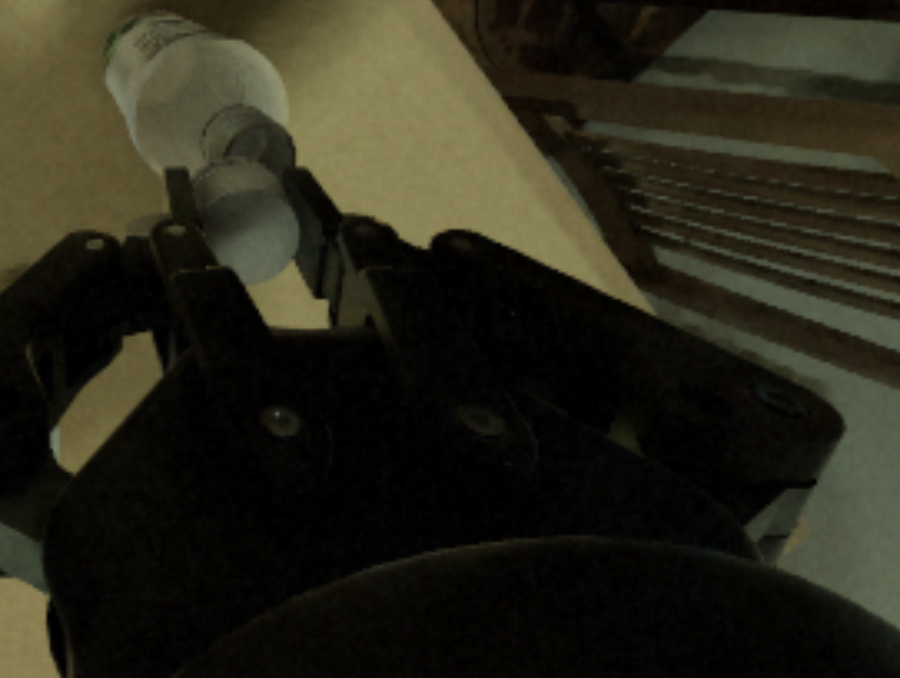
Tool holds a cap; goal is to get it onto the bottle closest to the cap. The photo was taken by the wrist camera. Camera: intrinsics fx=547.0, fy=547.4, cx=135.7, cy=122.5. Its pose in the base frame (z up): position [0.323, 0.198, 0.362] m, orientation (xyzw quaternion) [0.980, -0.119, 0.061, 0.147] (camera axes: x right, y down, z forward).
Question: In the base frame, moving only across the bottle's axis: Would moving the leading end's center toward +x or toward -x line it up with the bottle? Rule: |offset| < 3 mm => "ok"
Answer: +x

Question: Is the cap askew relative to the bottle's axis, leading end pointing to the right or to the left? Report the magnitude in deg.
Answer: 8° right

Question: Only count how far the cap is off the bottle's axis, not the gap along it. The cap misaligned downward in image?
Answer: Yes

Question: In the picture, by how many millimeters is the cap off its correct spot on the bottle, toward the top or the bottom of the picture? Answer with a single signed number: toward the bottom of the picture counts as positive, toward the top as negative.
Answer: +13 mm

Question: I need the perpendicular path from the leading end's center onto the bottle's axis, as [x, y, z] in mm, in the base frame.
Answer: [12.6, 10.0, 0.0]

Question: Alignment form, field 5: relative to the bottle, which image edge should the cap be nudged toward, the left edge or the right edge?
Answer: Right edge

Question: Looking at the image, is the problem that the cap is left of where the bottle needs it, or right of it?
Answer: It's left of it.

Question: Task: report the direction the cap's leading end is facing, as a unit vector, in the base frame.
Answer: [0.14, -0.06, -0.99]
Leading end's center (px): (231, 205)
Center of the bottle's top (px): (259, 161)
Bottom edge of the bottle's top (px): (257, 198)
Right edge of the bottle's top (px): (297, 159)
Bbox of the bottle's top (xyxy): [221, 123, 296, 197]
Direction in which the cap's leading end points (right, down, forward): [-0.01, -0.25, 0.97]
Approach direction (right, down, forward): [-0.15, -0.27, 0.95]
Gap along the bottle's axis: 5 mm
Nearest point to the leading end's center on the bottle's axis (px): (264, 166)
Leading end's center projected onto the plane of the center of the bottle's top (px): (227, 199)
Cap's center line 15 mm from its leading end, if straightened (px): (248, 227)
